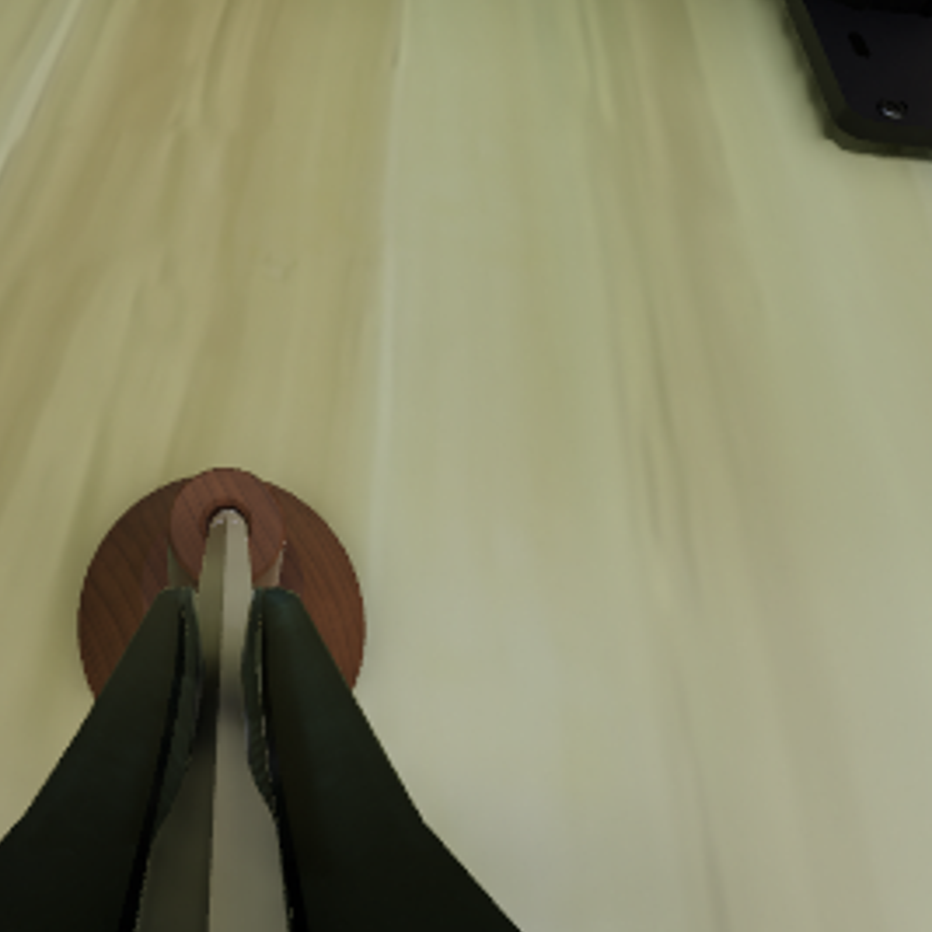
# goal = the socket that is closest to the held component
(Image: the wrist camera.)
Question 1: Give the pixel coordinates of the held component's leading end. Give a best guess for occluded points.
[228, 526]
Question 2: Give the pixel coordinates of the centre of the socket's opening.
[226, 523]
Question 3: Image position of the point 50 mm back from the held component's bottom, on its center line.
[226, 566]
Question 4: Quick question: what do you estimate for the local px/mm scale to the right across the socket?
4.6
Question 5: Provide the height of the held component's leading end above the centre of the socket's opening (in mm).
5.6 mm
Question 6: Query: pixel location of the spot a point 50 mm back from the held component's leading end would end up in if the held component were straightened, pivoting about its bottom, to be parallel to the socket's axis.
[234, 412]
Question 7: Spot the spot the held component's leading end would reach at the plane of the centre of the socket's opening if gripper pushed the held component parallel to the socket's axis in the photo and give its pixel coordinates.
[227, 536]
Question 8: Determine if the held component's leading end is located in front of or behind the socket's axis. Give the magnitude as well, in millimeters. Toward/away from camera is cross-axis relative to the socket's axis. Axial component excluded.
in front, 2.9 mm
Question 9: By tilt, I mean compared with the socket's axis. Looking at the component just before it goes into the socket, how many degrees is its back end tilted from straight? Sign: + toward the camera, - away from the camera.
+28.0°
